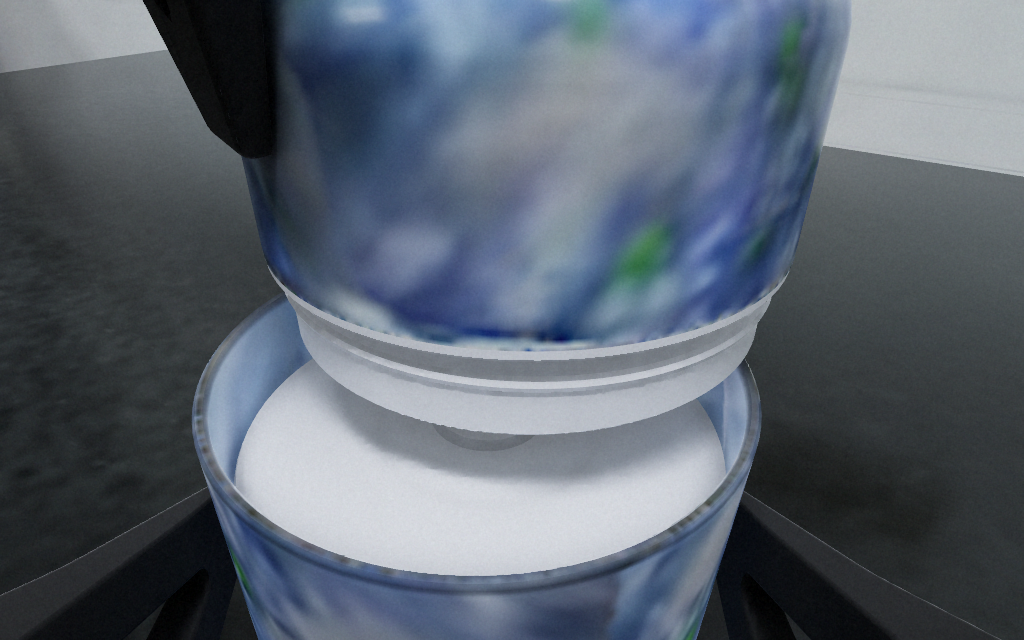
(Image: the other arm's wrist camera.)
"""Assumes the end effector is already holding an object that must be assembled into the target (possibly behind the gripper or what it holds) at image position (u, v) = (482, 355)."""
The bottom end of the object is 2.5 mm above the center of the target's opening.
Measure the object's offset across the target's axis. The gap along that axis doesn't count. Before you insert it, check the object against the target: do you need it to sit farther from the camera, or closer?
Closer
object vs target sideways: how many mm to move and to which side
7.3 mm, left
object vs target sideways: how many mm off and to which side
7.3 mm, right
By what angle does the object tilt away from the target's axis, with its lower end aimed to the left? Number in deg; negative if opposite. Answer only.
-1.3
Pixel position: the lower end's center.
(525, 289)
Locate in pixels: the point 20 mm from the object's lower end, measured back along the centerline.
(527, 187)
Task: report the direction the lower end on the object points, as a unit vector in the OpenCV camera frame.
[0.00, 0.85, 0.52]
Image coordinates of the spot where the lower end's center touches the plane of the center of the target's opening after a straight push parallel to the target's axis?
(525, 301)
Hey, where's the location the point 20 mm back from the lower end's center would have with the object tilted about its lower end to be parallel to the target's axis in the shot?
(529, 187)
